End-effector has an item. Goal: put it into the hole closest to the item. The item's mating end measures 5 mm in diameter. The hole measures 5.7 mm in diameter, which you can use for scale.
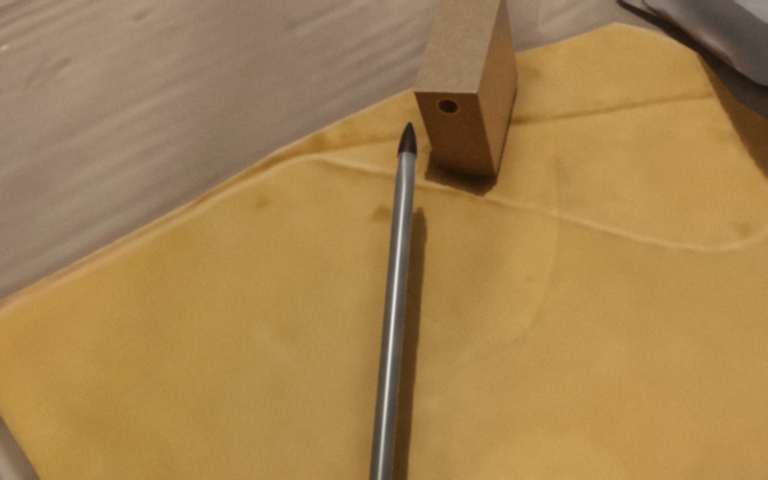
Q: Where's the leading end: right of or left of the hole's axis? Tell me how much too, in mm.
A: Left, 8.6 mm

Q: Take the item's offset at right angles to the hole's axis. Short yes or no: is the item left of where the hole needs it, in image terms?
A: Yes

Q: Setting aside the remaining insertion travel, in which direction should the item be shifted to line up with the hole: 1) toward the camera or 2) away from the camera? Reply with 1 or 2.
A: 2

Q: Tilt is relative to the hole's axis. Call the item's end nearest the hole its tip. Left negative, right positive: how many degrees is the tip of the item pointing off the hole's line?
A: -10°

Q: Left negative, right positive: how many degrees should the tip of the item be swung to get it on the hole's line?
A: 10°

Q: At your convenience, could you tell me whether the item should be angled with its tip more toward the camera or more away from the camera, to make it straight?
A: Away

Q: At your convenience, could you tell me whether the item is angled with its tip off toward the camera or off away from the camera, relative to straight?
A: Toward

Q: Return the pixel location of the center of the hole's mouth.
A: x=448, y=106

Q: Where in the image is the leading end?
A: x=409, y=123

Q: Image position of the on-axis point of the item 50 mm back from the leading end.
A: x=395, y=302

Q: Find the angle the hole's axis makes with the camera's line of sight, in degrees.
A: 52°

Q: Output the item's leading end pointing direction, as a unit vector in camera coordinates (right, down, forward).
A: [0.08, -0.91, 0.40]

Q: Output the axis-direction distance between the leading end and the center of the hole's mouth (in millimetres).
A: 9.6 mm

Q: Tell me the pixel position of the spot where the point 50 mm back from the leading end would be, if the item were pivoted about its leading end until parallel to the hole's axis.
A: x=360, y=289

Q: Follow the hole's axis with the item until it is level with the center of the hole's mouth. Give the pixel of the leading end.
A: x=418, y=95
